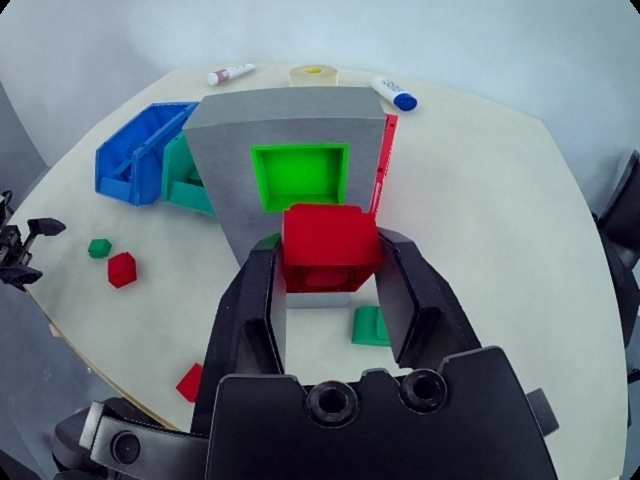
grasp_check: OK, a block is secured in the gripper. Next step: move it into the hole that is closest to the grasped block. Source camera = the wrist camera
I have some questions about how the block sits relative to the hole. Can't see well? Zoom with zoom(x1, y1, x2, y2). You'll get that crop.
zoom(220, 100, 440, 320)
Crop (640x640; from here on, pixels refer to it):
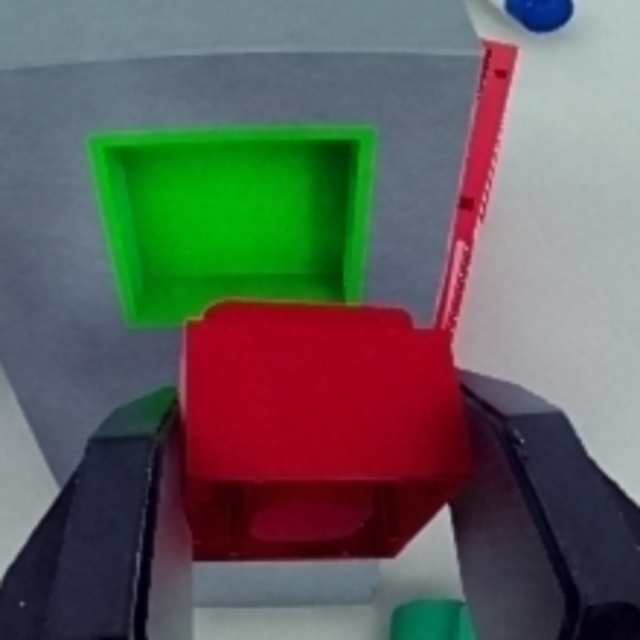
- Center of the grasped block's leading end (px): (295, 358)
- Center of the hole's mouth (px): (236, 236)
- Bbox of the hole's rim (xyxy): [102, 139, 360, 318]
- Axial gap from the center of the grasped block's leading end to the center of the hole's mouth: 25.3 mm
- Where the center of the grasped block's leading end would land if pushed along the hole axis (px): (291, 232)

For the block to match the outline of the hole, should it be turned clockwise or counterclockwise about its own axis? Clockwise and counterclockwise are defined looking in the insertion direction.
Counterclockwise

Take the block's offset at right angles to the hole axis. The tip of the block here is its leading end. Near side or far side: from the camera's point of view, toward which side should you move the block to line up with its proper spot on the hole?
Far side

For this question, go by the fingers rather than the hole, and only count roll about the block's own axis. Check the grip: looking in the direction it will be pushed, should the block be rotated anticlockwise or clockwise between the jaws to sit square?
It should be rotated anticlockwise between the jaws.

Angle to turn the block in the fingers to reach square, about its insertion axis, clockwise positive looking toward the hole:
-10°

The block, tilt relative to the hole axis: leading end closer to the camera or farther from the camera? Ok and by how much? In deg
9 degrees closer

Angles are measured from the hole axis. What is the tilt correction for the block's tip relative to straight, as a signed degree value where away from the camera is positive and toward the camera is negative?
+9°
